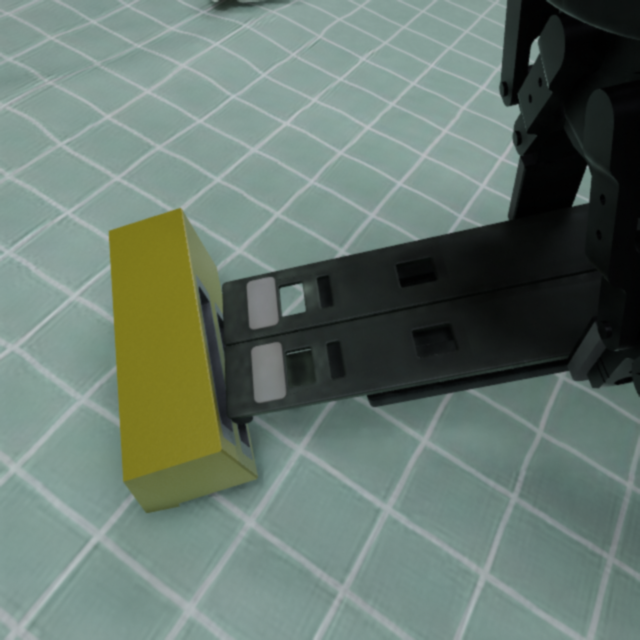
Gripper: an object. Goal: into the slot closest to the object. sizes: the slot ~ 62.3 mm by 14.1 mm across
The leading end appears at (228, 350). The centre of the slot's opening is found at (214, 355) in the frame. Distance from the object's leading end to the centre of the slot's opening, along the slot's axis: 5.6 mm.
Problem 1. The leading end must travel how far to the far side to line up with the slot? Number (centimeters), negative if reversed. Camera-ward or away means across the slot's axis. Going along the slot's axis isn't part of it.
-0.04
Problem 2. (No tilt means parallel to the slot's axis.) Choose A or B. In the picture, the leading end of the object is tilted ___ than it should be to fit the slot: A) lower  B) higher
B
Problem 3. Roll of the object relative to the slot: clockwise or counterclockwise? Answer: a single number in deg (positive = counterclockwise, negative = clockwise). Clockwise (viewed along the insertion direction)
0.5
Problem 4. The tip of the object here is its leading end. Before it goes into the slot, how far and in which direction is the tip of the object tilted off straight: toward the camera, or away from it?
5.5° away from the camera
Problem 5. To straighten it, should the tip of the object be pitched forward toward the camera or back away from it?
The tip should be pitched forward toward the camera.
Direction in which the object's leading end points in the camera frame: [-0.97, 0.20, 0.10]
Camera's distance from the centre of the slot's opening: 20.4 cm
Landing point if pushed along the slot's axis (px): (214, 354)
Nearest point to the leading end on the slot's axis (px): (228, 351)
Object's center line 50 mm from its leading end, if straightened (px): (347, 312)
